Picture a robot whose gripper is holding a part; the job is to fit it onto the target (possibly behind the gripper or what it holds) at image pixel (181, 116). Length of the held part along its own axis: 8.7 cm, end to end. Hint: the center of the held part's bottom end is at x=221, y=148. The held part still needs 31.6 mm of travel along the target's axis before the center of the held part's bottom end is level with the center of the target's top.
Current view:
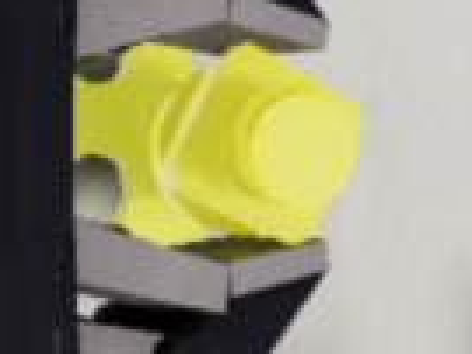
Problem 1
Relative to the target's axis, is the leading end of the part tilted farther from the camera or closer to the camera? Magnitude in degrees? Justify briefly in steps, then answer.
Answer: Leading end at x=221, y=148
50 mm back along its center line: x=256, y=145
If it were straight, that would be at x=310, y=143
The difference has a component of 50.7 px closer to the camera
At about 3.9 px/mm, that's 50.7 / 3.9 = 13.0 mm
Its back end leans asin(13.0 / 50) = 15° that way, so its leading end points farther from the camera
Answer: 15° farther
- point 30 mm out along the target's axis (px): x=218, y=110
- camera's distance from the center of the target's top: 24.9 cm
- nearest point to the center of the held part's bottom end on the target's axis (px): x=220, y=110
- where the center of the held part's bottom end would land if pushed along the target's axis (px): x=182, y=150
